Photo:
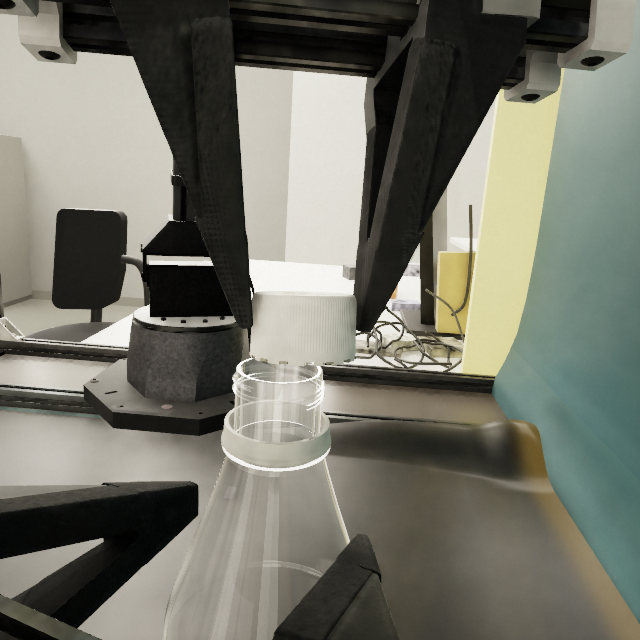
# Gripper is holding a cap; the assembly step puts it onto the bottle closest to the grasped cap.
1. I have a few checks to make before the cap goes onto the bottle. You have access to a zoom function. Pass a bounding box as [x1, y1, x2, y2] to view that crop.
[190, 250, 430, 490]
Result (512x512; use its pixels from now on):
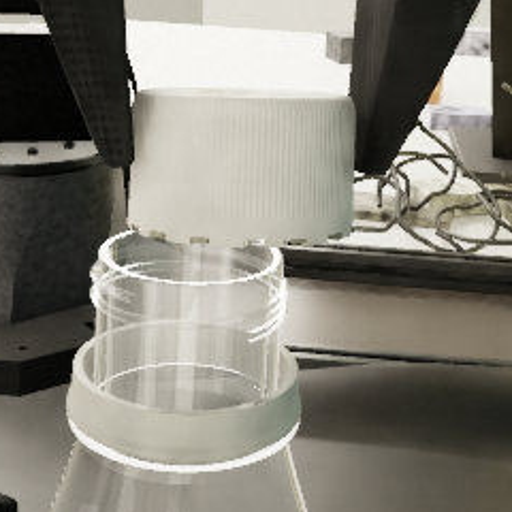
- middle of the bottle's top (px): x=191, y=252
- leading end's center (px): x=240, y=227
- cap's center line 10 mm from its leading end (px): x=242, y=154
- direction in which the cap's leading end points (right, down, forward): [-0.03, 1.00, 0.09]
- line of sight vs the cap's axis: 80.8 degrees
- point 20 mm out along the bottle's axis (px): x=198, y=104
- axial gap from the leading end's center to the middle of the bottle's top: 0.3 cm
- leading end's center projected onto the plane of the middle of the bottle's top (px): x=239, y=246
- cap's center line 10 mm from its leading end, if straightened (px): x=244, y=156
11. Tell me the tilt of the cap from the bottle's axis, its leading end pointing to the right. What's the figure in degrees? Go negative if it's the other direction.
1.4
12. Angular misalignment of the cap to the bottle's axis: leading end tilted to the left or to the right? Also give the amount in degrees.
right, 1.4 degrees
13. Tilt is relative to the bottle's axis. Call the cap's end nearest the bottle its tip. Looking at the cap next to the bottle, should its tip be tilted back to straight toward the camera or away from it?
Its tip should be tilted back away from the camera.
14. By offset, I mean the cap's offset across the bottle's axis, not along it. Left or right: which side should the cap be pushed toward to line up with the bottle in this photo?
left
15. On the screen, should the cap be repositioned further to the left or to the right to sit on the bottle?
It should be repositioned further to the left.
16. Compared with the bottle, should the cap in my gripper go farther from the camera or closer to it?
It should go closer to the camera.
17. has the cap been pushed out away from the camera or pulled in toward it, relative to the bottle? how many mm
pushed out away from the camera, 4 mm
